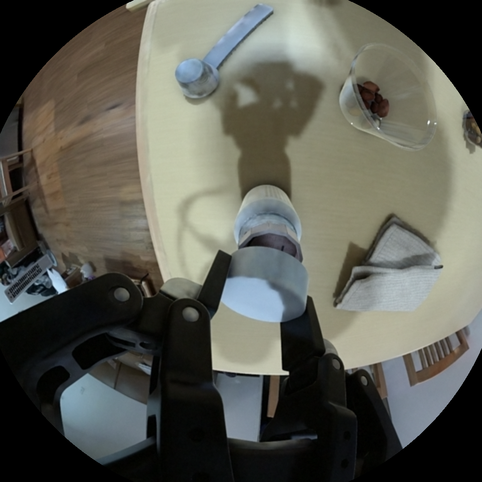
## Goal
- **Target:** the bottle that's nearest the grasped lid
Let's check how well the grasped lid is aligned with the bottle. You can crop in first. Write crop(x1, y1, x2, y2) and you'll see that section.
crop(200, 200, 350, 350)
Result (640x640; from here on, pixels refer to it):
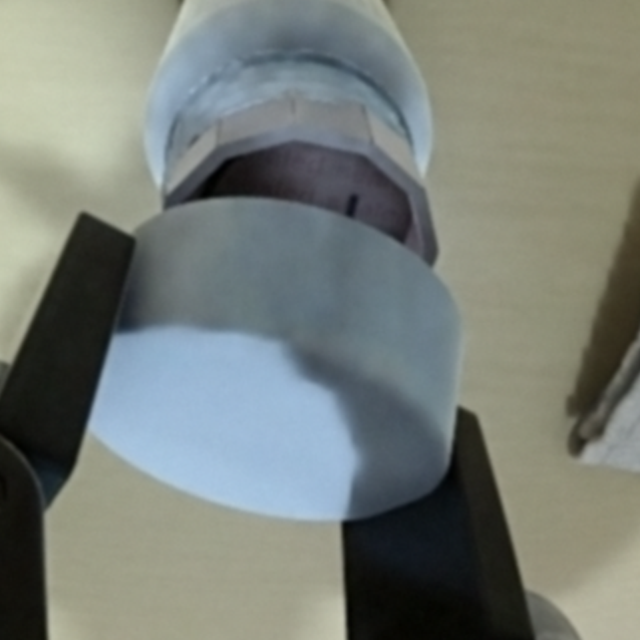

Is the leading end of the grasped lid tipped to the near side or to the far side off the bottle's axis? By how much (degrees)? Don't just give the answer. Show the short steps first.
If it were straight, the grasped lid would be seen about 39° from end-on
It's seen about 56° from end-on
Its tail end leans 56 - 39 = 17° to the far side, so its leading end points to the near side
Final answer: near side, 17°

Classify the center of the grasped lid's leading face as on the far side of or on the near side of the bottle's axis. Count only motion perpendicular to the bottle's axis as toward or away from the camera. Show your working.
Leading end at (282, 324), bottle at (297, 257)
Gap along the axis ≈ 11.3 mm
Pushed straight on, it lands at (282, 271)
Its miss has a component of 13.4 px to the far side
Scale that way ≈ 6.16 px/mm
Offset = 13.4 / 6.16 = 2.2 mm
Final answer: far side

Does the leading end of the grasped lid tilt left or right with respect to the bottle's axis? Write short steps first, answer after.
Leading end at (282, 324)
10 mm back along its center line: (263, 393)
If it were straight, that would be at (282, 379)
The difference has a component of 19.5 px left
At about 8.79 px/mm, that's 19.5 / 8.79 = 2.2 mm
Its tail end leans asin(2.2 / 10) = 13° that way, so its leading end points right
Final answer: right

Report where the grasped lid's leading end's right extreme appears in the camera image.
(461, 349)

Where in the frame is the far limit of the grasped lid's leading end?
(294, 412)

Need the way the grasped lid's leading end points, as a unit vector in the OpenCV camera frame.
[0.30, -0.68, 0.67]

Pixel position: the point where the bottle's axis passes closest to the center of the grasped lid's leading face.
(299, 309)
